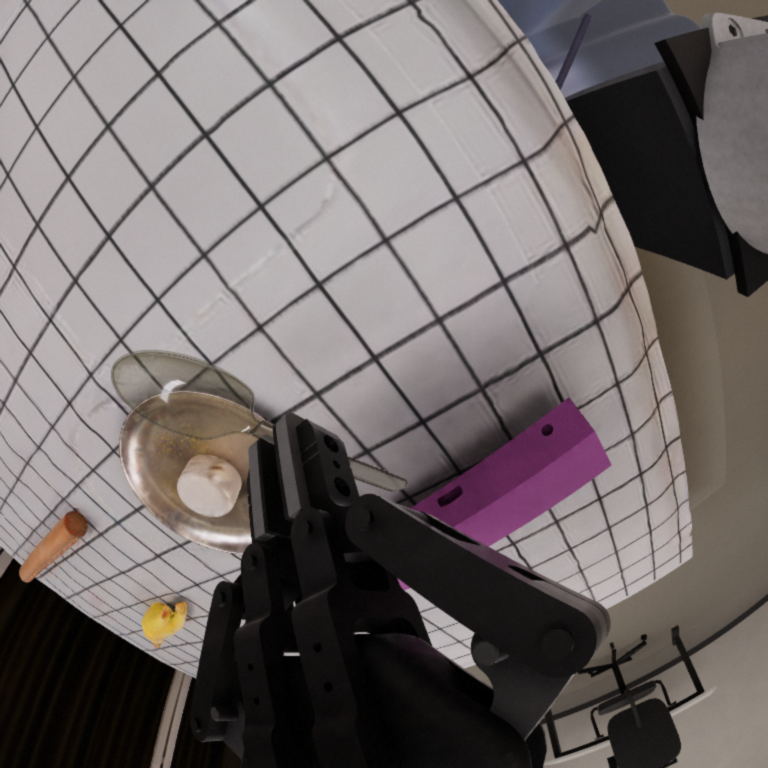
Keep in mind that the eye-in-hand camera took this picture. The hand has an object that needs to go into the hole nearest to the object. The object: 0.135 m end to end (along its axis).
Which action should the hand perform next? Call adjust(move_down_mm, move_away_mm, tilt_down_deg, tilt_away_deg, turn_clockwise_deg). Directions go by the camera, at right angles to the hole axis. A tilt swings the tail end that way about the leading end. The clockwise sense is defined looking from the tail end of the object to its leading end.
adjust(-6.0, -10.7, -3, 5, 0)

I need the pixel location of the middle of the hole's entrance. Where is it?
(450, 497)

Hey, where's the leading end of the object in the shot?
(403, 487)

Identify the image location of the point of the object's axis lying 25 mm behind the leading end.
(370, 475)

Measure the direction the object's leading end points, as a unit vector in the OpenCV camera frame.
[0.60, 0.41, 0.69]

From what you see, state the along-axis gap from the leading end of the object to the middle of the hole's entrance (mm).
22.9

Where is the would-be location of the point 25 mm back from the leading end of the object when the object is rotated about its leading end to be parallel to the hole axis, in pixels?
(368, 470)

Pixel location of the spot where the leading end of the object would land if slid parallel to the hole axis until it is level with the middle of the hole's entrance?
(429, 500)
